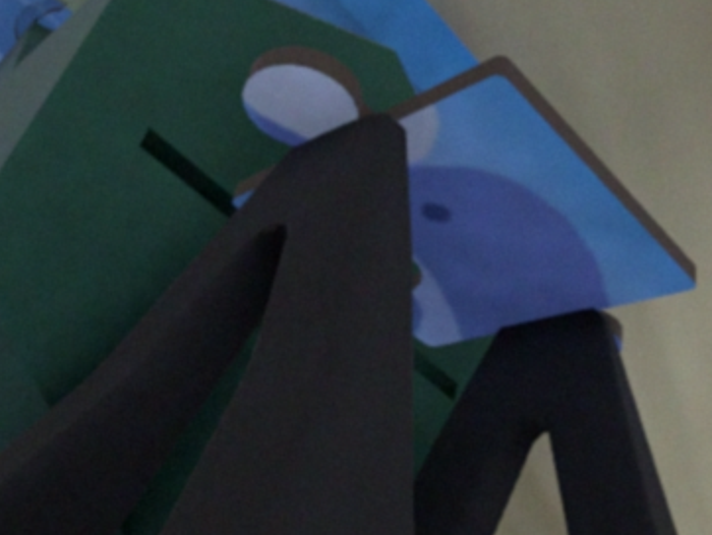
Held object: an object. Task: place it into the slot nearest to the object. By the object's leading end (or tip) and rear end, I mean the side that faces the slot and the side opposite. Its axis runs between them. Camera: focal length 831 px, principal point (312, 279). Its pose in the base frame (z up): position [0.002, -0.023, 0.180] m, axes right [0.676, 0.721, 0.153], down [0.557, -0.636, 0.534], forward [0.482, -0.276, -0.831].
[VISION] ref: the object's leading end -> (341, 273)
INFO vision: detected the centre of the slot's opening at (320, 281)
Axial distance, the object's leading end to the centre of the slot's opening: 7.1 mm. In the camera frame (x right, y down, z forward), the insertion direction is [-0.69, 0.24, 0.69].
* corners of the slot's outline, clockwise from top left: (149, 126), (458, 383), (454, 402), (138, 145)
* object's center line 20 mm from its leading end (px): (460, 233)
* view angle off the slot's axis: 47 deg
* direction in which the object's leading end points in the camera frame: [-0.69, 0.23, 0.69]
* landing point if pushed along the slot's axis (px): (305, 285)
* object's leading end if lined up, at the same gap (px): (356, 269)
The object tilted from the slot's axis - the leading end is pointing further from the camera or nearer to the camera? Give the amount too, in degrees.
0 deg
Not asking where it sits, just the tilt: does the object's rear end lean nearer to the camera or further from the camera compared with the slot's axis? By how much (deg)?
0 deg
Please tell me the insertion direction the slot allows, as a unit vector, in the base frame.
[0.00, -0.83, -0.55]
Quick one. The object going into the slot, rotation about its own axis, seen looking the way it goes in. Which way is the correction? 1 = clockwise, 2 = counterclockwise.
1
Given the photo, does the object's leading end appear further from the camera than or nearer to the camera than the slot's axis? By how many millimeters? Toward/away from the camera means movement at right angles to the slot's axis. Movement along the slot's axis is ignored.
3.2 mm nearer
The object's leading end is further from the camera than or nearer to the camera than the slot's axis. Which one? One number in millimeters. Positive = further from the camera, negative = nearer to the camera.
-3.2
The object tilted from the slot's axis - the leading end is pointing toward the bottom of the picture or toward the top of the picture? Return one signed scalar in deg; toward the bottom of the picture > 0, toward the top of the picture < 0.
0
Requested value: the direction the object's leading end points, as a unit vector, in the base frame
[0.00, -0.83, -0.56]
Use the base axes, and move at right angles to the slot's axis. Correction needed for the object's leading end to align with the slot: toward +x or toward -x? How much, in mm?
2.3 mm +x
